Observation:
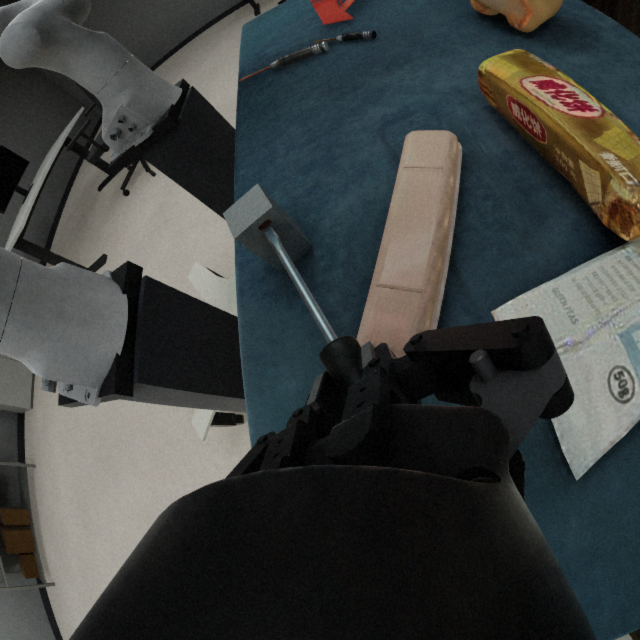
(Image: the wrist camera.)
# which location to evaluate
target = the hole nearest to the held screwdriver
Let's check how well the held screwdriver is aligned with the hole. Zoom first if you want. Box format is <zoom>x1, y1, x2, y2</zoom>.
<zoom>220, 200, 320, 300</zoom>
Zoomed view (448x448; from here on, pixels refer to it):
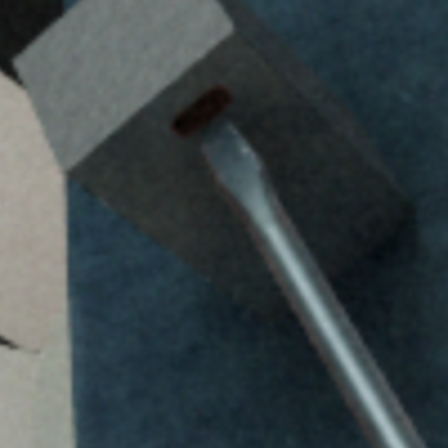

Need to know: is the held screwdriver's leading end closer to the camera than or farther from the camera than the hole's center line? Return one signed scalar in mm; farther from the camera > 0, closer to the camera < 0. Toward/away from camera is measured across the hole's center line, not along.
+2.5

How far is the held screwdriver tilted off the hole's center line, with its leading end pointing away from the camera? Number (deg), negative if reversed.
+1

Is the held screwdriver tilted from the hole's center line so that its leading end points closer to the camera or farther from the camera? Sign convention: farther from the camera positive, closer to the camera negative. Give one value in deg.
+1

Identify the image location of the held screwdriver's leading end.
(214,131)

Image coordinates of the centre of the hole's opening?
(201,111)

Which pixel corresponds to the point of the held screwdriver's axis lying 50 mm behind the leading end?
(343,347)

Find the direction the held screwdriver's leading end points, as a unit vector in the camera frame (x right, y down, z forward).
[-0.45, -0.76, 0.47]

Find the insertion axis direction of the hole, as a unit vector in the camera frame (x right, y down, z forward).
[-0.44, -0.77, 0.46]

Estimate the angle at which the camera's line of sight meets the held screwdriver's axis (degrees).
43°

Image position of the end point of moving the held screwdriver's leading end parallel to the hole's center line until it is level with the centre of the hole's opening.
(208,120)

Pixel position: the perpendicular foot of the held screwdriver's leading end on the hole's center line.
(207,122)
